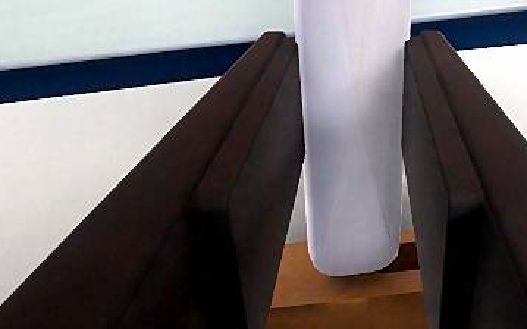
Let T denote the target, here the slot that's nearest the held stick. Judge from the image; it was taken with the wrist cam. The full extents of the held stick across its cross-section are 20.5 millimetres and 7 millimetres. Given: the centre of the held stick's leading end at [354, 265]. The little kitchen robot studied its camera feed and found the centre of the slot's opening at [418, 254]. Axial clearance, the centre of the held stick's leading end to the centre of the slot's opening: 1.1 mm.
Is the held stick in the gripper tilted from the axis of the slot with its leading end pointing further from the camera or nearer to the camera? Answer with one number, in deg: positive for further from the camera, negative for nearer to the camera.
12

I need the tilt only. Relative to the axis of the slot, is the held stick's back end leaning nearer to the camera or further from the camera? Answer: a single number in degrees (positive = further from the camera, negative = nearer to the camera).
-12

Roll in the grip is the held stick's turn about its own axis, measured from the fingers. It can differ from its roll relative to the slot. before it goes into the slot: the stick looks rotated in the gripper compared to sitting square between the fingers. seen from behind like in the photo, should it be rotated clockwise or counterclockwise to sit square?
clockwise

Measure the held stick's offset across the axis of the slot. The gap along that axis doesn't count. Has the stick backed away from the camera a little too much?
No

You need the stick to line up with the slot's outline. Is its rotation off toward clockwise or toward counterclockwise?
It's off toward counterclockwise.
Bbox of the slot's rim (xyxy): [371, 237, 466, 273]
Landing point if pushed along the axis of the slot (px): [355, 269]
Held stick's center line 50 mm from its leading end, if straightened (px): [325, 52]
